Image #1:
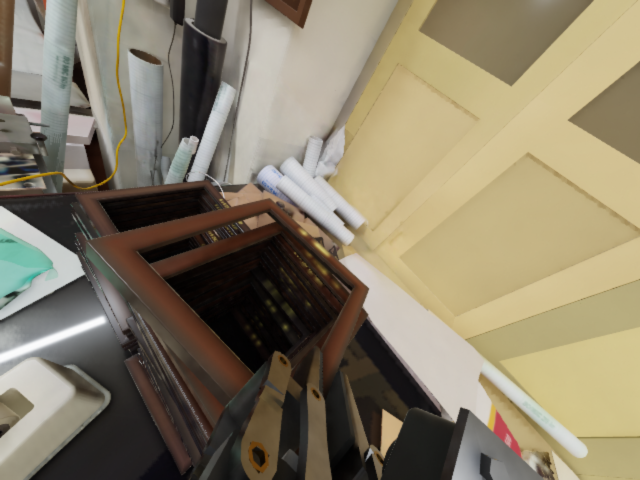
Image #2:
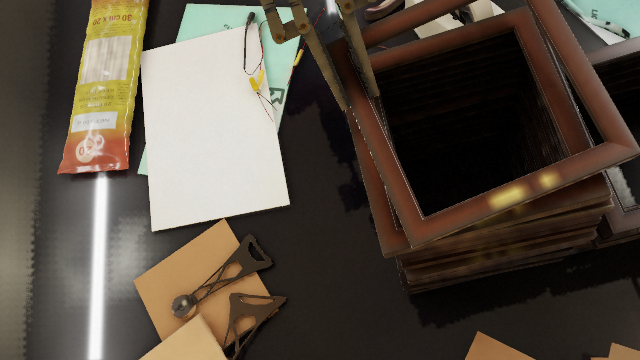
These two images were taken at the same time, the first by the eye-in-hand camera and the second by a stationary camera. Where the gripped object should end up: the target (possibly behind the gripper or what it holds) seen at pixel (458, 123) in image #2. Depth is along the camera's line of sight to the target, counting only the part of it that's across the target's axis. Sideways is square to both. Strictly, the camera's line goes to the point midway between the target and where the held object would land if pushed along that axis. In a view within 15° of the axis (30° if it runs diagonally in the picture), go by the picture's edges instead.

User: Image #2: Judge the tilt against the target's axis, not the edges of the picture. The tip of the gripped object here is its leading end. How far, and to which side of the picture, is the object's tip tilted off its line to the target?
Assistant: 3° to the left
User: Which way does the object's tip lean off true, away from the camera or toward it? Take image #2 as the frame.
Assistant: Away
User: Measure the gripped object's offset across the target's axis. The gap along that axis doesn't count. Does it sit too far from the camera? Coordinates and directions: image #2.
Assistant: Yes.
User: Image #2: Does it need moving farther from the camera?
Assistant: No.
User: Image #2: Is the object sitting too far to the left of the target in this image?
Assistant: No
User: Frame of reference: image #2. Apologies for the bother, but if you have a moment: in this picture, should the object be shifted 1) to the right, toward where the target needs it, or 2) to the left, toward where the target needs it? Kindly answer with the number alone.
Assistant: 2
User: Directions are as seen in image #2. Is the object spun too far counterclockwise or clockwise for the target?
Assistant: Counterclockwise
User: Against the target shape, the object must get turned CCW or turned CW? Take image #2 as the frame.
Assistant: CW
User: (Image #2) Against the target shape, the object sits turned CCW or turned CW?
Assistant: CCW
